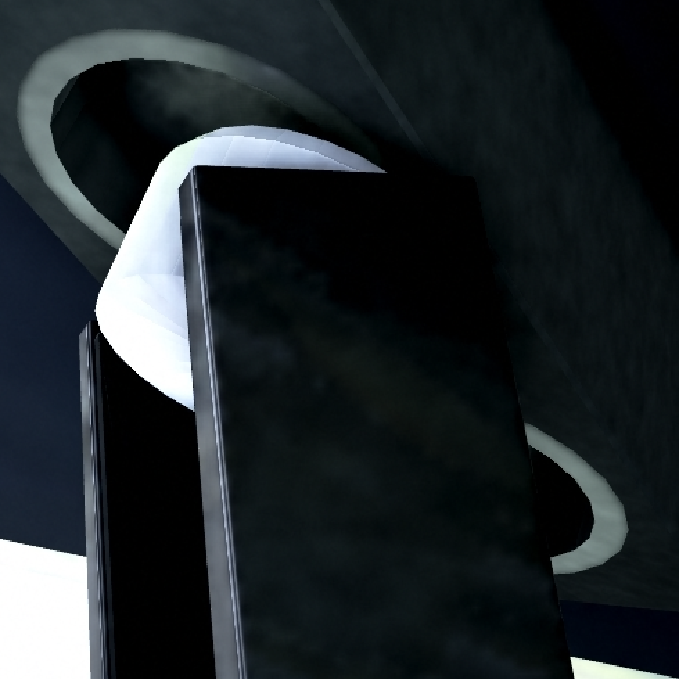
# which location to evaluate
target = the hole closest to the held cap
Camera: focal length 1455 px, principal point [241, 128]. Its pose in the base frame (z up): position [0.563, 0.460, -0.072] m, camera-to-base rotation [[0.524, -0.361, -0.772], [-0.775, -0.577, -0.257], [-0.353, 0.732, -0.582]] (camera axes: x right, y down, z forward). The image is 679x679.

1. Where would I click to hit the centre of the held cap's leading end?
[310, 217]
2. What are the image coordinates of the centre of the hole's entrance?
[210, 183]
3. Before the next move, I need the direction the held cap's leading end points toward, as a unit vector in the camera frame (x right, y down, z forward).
[0.37, -0.76, 0.53]
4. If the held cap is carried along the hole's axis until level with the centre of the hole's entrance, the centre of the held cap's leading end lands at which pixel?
[317, 200]
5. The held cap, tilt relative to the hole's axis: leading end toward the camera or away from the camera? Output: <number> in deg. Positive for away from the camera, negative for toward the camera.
-3.8
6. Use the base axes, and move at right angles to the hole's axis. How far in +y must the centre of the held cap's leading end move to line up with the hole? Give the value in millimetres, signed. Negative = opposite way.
7
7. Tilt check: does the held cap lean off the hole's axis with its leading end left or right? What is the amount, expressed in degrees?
Right, 0.4 degrees
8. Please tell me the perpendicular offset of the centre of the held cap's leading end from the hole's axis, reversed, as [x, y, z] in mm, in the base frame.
[-8.0, 7.4, 0.0]
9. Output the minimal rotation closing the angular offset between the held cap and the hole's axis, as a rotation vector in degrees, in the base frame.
[-1, 4, 0]
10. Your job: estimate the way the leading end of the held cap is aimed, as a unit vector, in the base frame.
[0.06, 0.02, -1.00]
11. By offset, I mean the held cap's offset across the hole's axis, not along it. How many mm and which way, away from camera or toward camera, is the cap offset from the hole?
5 mm toward the camera.
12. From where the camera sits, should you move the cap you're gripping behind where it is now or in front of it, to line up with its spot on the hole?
Behind
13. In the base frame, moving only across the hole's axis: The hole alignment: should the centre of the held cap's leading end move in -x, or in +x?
-x
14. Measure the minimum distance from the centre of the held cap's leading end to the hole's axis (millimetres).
11 mm
